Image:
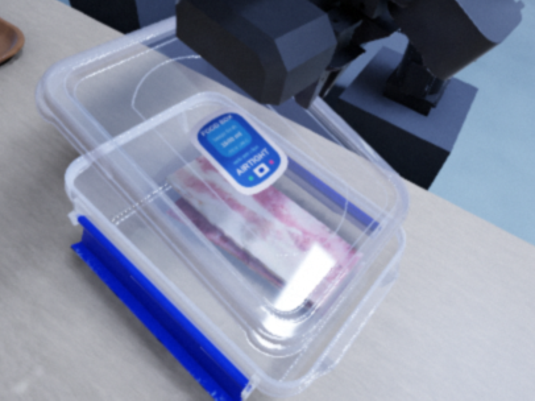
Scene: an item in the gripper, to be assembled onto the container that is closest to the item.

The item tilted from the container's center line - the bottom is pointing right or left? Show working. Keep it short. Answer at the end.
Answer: Bottom at (241, 155)
10 mm back along its center line: (245, 147)
If it were straight, that would be at (242, 144)
The difference has a component of 3.2 px right
At about 1.67 px/mm, that's 3.2 / 1.67 = 1.9 mm
Its top leans asin(1.9 / 10) = 11° that way, so its bottom points left
Answer: left

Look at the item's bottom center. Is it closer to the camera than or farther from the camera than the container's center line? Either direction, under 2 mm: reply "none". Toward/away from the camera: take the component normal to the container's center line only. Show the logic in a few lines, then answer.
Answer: Bottom at (241, 155), container at (240, 202)
Gap along the axis ≈ 30.4 mm
Pushed straight on, it lands at (240, 184)
Its miss has a component of 18.7 px farther from the camera
Scale that way ≈ 1.22 px/mm
Offset = 18.7 / 1.22 = 15.3 mm
Answer: farther

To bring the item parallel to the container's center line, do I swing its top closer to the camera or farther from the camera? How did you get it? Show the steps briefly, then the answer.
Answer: Bottom at (241, 155)
10 mm back along its center line: (245, 147)
If it were straight, that would be at (242, 144)
The difference has a component of 2.3 px closer to the camera
At about 1.22 px/mm, that's 2.3 / 1.22 = 1.9 mm
Its top leans asin(1.9 / 10) = 11° that way, so its bottom points farther from the camera
Answer: farther

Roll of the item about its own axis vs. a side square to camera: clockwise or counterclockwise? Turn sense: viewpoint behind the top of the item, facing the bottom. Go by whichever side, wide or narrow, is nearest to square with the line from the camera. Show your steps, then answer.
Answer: Across its bottom, its midline runs from (132, 42) to (360, 277)
Square to the camera, that would run from (74, 82) to (386, 217)
So it's rolled about 26° clockwise
Answer: clockwise
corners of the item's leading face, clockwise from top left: (15, 89), (216, 9), (415, 205), (281, 380)
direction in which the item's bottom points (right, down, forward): [-0.38, 0.49, 0.78]
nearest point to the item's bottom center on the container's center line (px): (241, 174)
